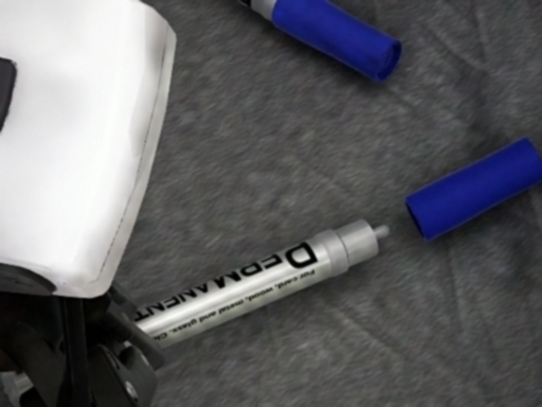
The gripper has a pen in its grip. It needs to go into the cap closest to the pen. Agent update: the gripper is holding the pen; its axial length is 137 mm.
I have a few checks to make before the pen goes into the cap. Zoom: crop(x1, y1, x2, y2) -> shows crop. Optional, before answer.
crop(290, 130, 500, 340)
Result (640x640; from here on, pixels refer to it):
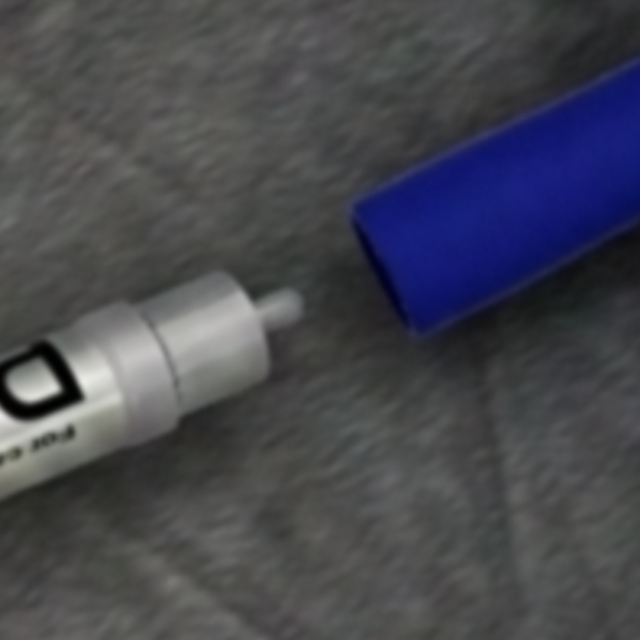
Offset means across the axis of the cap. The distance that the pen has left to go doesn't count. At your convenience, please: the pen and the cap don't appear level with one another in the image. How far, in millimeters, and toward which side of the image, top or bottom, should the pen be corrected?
Toward the bottom, 1.3 mm
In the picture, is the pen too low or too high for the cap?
It's too high in the picture.
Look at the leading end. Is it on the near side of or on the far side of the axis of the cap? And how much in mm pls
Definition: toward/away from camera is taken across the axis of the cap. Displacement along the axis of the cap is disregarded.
Hard to tell from this view: somewhere between 12.0 mm to the near side and 5.0 mm to the far side. A closer look or another angle would help.
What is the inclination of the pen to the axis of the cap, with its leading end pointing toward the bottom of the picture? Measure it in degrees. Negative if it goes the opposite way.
+4
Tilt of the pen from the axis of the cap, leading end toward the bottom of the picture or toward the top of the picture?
Down
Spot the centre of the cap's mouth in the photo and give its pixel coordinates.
(381, 272)
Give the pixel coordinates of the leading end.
(302, 299)
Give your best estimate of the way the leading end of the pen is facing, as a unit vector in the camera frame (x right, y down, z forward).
[0.88, -0.36, 0.30]
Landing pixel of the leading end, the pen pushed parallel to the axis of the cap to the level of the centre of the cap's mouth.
(377, 261)
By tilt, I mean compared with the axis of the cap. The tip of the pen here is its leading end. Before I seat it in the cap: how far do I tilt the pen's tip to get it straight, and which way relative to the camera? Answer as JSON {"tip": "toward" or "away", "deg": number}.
{"tip": "toward", "deg": 16}
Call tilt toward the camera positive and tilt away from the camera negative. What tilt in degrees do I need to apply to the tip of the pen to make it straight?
+16°
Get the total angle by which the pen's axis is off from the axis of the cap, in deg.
17
